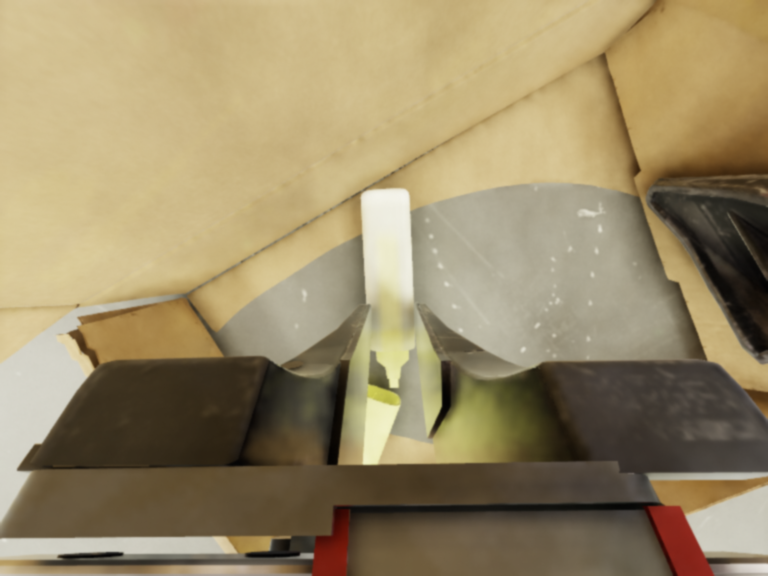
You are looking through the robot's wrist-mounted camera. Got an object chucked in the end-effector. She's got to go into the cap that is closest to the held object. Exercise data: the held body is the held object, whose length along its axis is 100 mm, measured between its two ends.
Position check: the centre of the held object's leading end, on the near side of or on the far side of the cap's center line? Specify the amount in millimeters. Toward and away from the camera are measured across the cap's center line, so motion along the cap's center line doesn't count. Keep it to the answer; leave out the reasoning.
9.5 mm to the near side
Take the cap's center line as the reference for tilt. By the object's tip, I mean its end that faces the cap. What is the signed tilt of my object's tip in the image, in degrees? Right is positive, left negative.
21°
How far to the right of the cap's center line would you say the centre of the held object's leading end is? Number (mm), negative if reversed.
5.3
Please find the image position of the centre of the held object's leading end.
(394, 387)
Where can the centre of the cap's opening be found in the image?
(381, 394)
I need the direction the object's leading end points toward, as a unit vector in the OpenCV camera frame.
[0.05, 0.98, 0.17]
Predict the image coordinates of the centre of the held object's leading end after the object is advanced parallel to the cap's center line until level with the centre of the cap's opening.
(387, 406)
